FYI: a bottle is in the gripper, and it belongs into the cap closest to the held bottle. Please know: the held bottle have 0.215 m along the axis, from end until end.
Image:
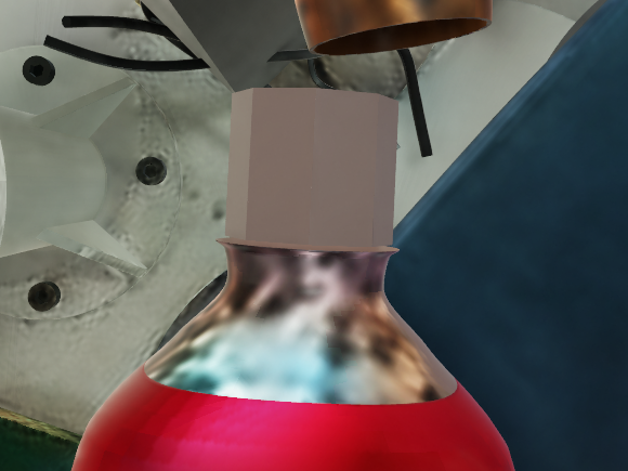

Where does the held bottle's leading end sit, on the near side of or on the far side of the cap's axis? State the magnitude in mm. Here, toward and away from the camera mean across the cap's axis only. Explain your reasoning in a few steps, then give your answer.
Leading end at [315, 96], cap at [399, 37]
Gap along the axis ≈ 7.0 mm
Pushed straight in, it lands at [308, 50]
Its miss has a component of 1.4 px to the near side
Scale that way ≈ 0.92 px/mm
Offset = 1.4 / 0.92 = 1.5 mm
So: near side, 1.5 mm
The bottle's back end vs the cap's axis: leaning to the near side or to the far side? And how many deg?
near side, 1°
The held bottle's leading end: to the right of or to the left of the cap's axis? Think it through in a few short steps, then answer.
Leading end at [315, 96], cap at [399, 37]
Gap along the axis ≈ 7.0 mm
Pushed straight in, it lands at [308, 50]
Its miss has a component of 91.7 px left
Scale that way ≈ 6.67 px/mm
Offset = 91.7 / 6.67 = 13.7 mm
So: left
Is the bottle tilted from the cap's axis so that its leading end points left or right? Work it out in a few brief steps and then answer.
Leading end at [315, 96]
50 mm back along its center line: [297, 431]
If it were straight, that would be at [362, 428]
The difference has a component of 64.6 px left
At about 6.7 px/mm, that's 64.6 / 6.7 = 9.6 mm
Its back end leans asin(9.6 / 50) = 11° that way, so its leading end points right
So: right
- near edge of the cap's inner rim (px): [402, 23]
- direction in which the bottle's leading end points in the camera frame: [0.05, -1.00, 0.02]
